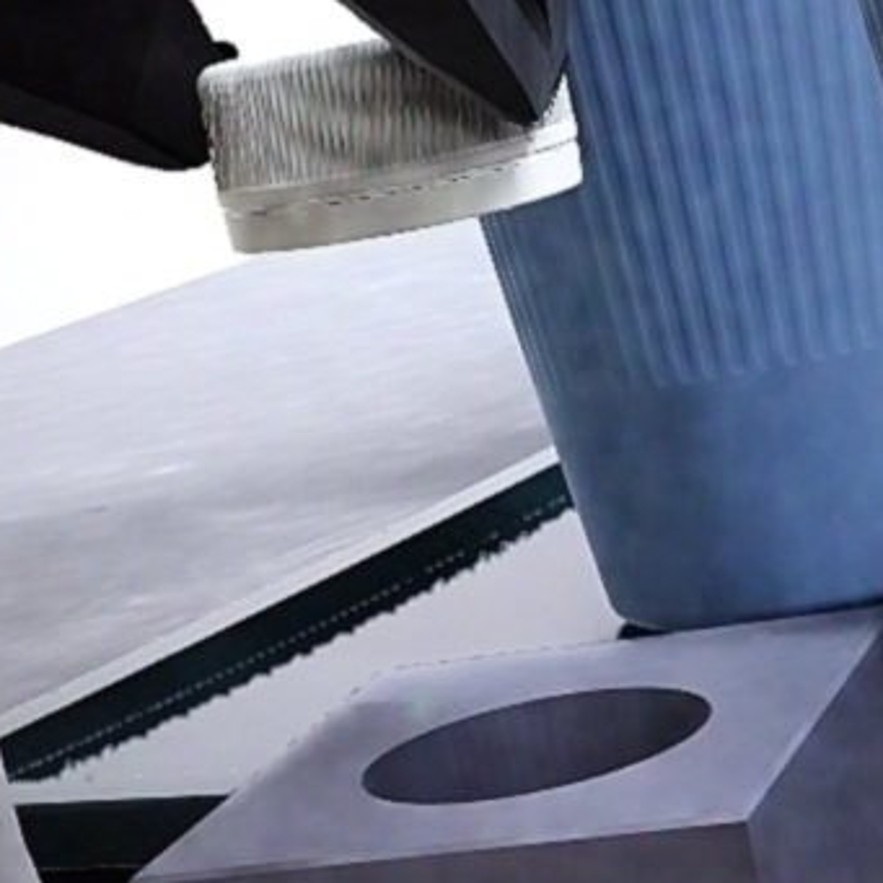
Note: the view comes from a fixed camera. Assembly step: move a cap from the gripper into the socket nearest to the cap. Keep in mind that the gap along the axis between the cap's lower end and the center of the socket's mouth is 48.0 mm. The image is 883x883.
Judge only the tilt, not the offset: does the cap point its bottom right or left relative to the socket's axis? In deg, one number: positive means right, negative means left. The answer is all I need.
-1
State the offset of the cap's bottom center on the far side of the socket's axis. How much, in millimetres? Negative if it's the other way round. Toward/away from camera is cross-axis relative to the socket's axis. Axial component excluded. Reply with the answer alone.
-4.3
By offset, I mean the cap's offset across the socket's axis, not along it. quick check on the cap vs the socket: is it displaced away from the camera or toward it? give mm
toward the camera, 4.3 mm
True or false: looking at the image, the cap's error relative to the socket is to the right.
False
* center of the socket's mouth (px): (535, 743)
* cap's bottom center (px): (407, 215)
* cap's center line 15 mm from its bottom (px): (371, 36)
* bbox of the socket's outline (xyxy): [362, 687, 711, 804]
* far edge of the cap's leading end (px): (404, 200)
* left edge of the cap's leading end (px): (231, 250)
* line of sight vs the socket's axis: 75°
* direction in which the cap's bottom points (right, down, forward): [0.19, 0.96, 0.21]
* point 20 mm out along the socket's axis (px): (487, 525)
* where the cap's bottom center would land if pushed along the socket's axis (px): (526, 758)
